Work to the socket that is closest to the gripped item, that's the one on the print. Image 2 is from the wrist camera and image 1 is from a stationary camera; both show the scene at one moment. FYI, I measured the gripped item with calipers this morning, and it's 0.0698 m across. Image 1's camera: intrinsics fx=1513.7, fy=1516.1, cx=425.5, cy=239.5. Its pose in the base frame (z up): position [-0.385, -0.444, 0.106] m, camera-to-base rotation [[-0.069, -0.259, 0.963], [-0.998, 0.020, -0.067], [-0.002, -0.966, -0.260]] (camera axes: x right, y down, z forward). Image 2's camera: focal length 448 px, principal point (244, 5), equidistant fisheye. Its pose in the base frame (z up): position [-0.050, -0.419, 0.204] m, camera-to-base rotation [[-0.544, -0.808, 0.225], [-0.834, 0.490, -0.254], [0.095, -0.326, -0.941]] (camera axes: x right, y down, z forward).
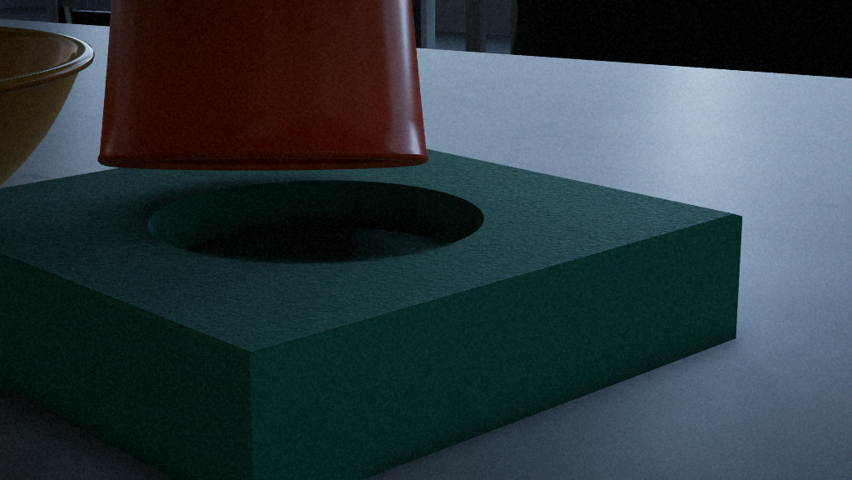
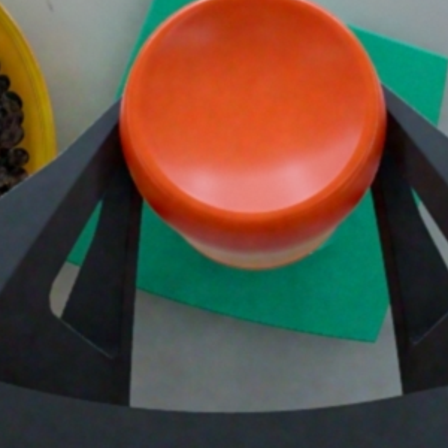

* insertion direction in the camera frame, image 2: [-0.10, 0.33, 0.94]
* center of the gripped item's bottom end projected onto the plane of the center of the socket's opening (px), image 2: (253, 174)
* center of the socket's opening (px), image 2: (285, 172)

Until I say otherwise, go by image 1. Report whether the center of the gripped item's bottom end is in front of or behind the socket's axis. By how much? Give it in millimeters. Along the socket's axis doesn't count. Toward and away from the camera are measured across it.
behind, 7 mm

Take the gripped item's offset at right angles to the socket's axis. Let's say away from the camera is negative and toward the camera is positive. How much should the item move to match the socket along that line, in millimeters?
+7 mm
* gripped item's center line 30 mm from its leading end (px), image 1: (263, 24)
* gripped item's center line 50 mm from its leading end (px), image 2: (254, 142)

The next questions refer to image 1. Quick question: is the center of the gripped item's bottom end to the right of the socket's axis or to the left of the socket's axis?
left
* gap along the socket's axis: 10 mm
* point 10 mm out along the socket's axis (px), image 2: (290, 173)
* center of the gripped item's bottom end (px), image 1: (265, 165)
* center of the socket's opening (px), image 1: (317, 217)

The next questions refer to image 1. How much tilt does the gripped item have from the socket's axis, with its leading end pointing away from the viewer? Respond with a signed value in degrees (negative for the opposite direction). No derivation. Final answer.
-14

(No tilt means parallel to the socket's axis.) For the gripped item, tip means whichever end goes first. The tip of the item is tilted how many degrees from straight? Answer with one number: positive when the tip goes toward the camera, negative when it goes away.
+14°

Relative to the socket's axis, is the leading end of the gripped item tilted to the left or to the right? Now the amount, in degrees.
left, 1°
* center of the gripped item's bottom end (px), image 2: (256, 175)
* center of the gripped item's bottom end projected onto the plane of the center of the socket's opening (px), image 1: (266, 210)
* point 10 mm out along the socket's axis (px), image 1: (316, 170)
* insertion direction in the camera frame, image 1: [0.00, 0.97, 0.26]
